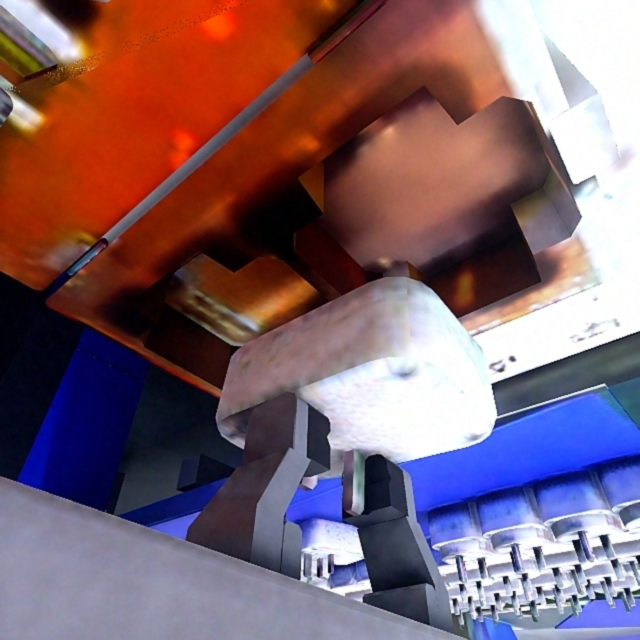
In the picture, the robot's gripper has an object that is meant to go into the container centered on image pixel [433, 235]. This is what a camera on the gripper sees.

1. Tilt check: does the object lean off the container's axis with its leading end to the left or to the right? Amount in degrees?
Right, 4°
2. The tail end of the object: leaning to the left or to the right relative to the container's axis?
Left
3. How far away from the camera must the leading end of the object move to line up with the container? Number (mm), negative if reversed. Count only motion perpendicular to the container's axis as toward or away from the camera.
-20.1
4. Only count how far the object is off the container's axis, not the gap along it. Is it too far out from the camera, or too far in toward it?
Too far out from the camera, 20.1 mm.
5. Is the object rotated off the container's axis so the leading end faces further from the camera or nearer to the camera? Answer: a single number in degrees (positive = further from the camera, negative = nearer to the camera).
1
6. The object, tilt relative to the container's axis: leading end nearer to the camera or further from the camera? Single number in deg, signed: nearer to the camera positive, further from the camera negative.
-1
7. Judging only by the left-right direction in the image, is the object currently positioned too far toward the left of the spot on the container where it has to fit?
Yes
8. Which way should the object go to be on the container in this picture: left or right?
right
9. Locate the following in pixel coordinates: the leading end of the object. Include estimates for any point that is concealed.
[351, 354]
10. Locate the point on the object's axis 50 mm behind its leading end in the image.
[346, 501]
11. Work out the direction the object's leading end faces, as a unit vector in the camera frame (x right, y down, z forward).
[0.08, -0.75, 0.65]
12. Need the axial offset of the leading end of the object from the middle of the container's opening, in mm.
31.4 mm
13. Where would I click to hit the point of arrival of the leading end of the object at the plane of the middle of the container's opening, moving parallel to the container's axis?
[348, 289]
